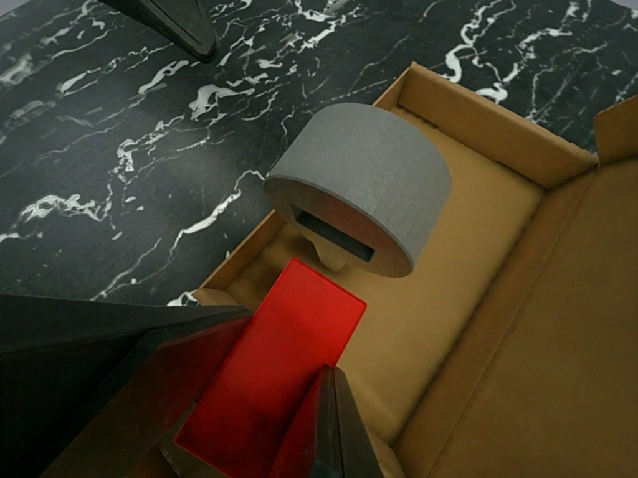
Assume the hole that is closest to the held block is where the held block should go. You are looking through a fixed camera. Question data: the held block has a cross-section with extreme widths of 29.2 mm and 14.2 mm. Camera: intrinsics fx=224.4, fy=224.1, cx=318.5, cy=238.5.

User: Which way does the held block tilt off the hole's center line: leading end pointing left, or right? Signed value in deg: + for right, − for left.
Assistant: 0
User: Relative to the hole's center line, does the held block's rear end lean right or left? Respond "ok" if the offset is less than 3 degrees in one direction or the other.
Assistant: ok
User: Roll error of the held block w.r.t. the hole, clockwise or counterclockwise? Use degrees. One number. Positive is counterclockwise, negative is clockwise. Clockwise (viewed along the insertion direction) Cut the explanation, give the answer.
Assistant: -11
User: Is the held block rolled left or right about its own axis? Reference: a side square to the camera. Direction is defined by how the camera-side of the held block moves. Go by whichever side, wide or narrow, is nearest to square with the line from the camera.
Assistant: Right
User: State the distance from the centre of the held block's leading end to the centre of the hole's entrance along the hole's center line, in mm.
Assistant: 14
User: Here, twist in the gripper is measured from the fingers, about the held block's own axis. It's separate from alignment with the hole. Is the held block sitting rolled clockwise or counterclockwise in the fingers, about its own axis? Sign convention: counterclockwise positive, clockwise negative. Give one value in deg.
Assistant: -11
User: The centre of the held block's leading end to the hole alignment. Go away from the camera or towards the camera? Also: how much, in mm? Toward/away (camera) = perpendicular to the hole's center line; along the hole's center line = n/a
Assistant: 2 mm towards
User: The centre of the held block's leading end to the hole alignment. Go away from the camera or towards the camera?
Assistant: Towards
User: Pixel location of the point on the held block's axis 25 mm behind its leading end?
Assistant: [288, 346]
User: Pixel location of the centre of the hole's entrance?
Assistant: [331, 234]
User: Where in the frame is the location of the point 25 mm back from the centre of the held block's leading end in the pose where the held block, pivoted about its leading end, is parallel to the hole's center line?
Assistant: [288, 346]
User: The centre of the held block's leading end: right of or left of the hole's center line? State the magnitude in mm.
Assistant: 7 mm right
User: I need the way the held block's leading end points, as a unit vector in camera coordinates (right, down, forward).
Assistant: [0.52, -0.82, 0.21]
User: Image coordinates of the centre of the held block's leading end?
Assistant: [327, 280]
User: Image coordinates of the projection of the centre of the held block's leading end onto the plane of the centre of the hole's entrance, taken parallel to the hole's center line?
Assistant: [347, 246]
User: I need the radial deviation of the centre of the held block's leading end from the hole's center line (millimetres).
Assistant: 8
